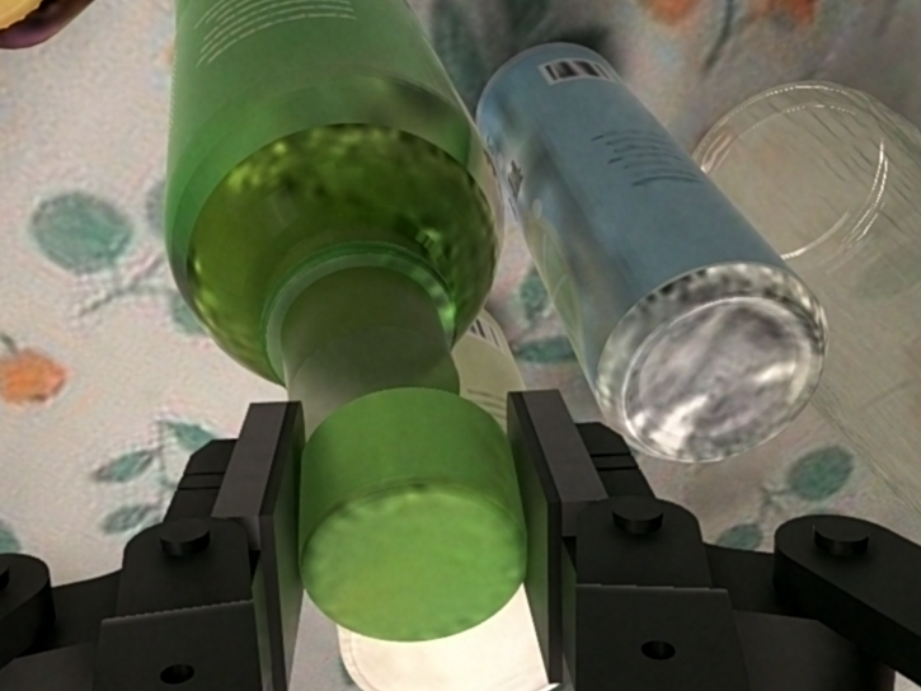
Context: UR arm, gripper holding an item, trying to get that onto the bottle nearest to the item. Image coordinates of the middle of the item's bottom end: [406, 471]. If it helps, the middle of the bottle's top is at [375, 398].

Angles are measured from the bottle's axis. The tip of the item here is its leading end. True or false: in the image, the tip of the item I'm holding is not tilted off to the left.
True
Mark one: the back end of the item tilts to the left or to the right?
left
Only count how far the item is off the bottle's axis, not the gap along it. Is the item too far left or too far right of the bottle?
right
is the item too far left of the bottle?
no
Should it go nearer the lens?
No
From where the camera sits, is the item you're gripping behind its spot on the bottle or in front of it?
In front
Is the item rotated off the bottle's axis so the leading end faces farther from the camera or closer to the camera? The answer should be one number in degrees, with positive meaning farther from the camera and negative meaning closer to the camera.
0
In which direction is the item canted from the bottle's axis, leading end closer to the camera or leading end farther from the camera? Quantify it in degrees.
0°
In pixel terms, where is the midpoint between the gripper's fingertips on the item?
[409, 481]
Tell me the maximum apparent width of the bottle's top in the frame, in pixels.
173 px
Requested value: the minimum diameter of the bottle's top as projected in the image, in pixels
136 px
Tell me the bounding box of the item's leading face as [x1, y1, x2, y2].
[298, 386, 513, 547]
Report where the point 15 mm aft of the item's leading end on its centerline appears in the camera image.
[414, 552]
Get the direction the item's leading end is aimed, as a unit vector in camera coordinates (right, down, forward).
[-0.07, -0.55, 0.83]
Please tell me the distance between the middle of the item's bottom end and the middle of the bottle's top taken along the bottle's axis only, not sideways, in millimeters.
19 mm
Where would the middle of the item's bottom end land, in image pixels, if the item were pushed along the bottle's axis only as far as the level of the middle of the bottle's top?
[386, 387]
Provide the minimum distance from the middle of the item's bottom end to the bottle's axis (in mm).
3 mm
